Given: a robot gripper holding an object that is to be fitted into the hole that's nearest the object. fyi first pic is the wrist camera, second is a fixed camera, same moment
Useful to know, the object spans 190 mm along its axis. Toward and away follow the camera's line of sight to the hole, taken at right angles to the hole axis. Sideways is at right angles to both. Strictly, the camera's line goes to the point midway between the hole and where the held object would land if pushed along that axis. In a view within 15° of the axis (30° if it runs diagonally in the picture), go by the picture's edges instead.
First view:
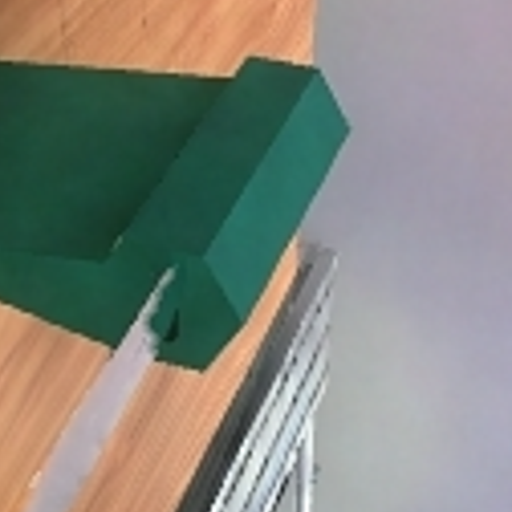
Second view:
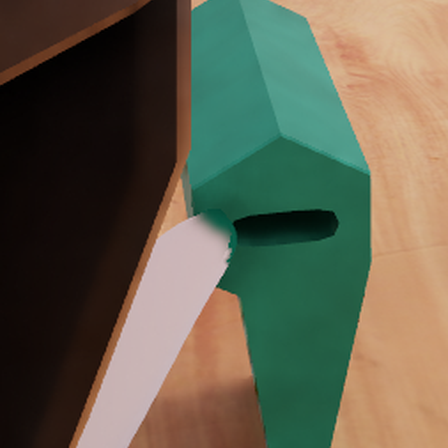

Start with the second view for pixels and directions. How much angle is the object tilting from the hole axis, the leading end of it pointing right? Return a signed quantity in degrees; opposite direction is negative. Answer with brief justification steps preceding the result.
Leading end at [215, 212]
30 mm back along its center line: [156, 300]
If it were straight, that would be at [238, 331]
The difference has a component of 71.8 px left
At about 9.03 px/mm, that's 71.8 / 9.03 = 8.0 mm
Its rear end leans asin(8.0 / 30) = 15° that way, so its leading end points right
So: 15
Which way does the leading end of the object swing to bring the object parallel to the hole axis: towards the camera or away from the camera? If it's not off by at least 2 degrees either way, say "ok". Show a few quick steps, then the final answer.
Leading end at [215, 212]
30 mm back along its center line: [156, 300]
If it were straight, that would be at [238, 331]
The difference has a component of 42.4 px towards the camera
At about 7.65 px/mm, that's 42.4 / 7.65 = 5.5 mm
Its rear end leans asin(5.5 / 30) = 11° that way, so its leading end points away from the camera
So: towards
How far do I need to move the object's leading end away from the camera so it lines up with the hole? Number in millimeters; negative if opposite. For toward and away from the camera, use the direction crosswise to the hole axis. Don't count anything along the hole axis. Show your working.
The second view: leading end at [215, 212], hole at [284, 228]
The first view: leading end at [183, 273], hole at [163, 307]
Let g be the gap along the axis, d the offset away from the second view's camera, and s the offset to the right in the second view
s ≈ -8.3 mm
In the second view it looks -4.4 mm out along the axis: 0.48 g + 0.88 d + 0.04 s = -4.4
In the first view it looks -6.1 mm out along the axis: 0.69 g + 0.41 d + 0.6 s = -6.1
Solving: g = 1.7 mm, d = -5.5 mm
So: 5.5
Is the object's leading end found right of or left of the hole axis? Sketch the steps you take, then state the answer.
Leading end at [215, 212], hole at [284, 228]
Gap along the axis ≈ 1.8 mm
Pushed straight in, it lands at [214, 205]
Its miss has a component of 63.1 px left
Scale that way ≈ 7.58 px/mm
Offset = 63.1 / 7.58 = 8.3 mm
So: left
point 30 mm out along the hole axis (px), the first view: [90, 427]
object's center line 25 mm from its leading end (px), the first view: [147, 333]
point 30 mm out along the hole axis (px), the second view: [317, 346]
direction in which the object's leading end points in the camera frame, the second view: [0.08, -0.29, 0.95]
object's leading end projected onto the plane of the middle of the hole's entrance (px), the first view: [187, 267]
